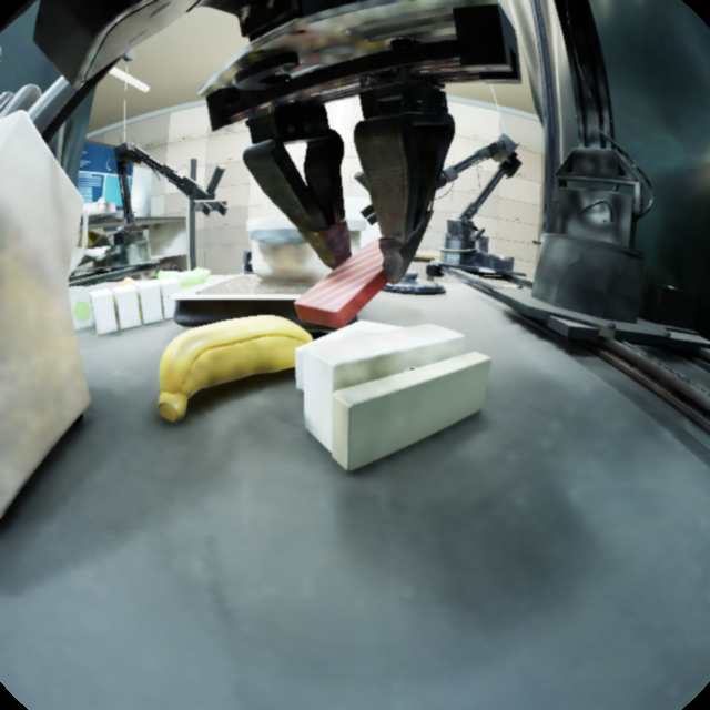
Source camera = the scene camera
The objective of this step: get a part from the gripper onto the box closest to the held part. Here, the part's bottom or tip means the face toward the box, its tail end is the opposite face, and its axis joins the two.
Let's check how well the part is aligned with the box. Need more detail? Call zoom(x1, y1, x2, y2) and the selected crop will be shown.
zoom(250, 200, 420, 370)
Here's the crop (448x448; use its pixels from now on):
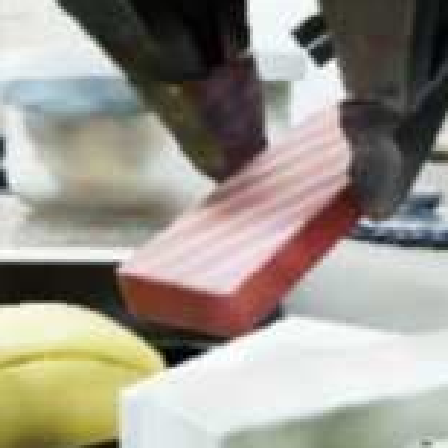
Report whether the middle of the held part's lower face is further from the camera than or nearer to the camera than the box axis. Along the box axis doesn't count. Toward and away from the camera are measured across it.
nearer
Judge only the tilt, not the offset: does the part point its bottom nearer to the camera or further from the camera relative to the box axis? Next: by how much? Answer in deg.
further, 21 degrees
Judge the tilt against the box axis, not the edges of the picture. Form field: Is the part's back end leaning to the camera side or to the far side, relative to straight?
The back end leans 21° to the camera side.
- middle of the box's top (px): (291, 355)
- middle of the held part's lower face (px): (299, 217)
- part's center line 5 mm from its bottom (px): (295, 195)
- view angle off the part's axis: 62 degrees
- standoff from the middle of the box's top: 29 mm
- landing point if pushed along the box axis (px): (293, 360)
